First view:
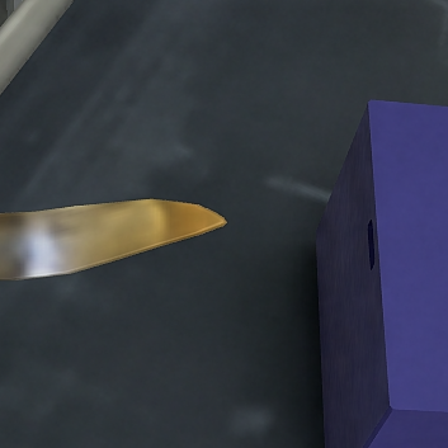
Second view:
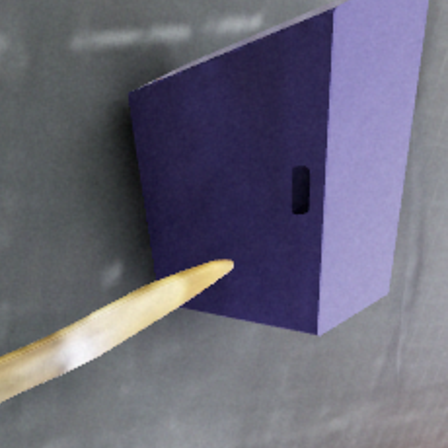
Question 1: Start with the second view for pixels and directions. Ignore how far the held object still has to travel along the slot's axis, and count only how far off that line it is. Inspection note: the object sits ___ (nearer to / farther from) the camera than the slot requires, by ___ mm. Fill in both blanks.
Nearer to, 6.1 mm

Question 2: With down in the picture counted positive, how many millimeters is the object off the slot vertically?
6.0 mm

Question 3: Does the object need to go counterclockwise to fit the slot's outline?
Yes

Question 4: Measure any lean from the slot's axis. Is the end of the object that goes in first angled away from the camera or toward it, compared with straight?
toward

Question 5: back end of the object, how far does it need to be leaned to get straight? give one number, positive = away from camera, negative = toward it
-10°

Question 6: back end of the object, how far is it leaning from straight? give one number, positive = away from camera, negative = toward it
+10°
